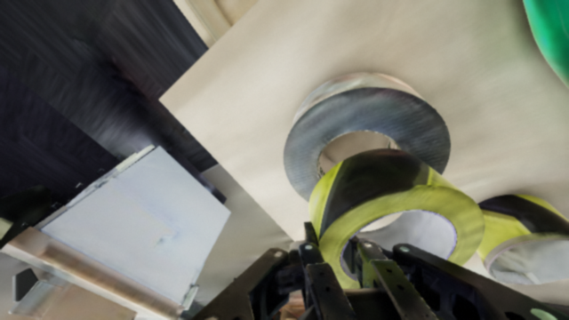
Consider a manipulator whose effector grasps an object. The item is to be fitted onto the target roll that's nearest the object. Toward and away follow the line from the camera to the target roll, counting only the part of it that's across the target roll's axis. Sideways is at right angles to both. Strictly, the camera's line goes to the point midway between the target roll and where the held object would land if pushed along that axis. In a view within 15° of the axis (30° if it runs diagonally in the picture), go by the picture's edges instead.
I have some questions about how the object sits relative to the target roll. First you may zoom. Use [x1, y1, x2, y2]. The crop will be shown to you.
[249, 0, 569, 320]
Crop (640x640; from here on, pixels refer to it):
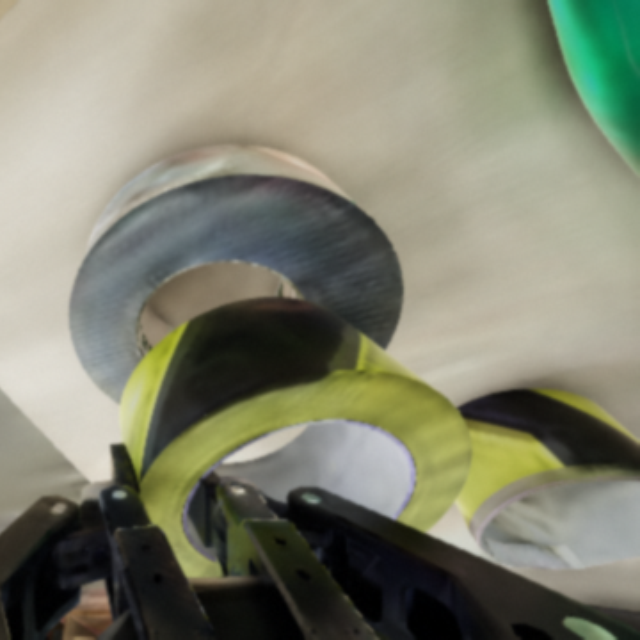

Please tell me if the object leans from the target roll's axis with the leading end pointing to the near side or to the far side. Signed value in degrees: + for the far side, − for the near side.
4

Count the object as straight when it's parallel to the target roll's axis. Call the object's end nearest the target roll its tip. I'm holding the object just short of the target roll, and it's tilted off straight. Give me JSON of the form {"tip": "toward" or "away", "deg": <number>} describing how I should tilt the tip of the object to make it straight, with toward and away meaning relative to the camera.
{"tip": "toward", "deg": 4}

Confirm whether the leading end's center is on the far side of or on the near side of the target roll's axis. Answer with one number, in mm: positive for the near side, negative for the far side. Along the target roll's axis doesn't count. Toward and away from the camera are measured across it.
-32.3

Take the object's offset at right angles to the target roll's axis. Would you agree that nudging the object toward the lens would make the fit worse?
No

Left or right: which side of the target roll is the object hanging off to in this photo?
right

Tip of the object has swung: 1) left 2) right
1

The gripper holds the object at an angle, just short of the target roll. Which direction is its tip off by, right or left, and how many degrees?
Left, 13 degrees
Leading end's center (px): (241, 406)
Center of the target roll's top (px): (215, 334)
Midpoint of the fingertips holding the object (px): (149, 463)
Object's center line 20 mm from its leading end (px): (260, 439)
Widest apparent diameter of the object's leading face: 256 px
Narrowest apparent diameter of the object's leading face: 180 px
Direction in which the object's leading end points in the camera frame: [-0.01, -0.48, 0.88]
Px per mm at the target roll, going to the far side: 1.7
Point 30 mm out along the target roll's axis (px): (223, 381)
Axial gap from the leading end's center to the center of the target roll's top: 15.2 mm
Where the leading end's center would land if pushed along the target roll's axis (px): (236, 383)
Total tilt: 14 deg
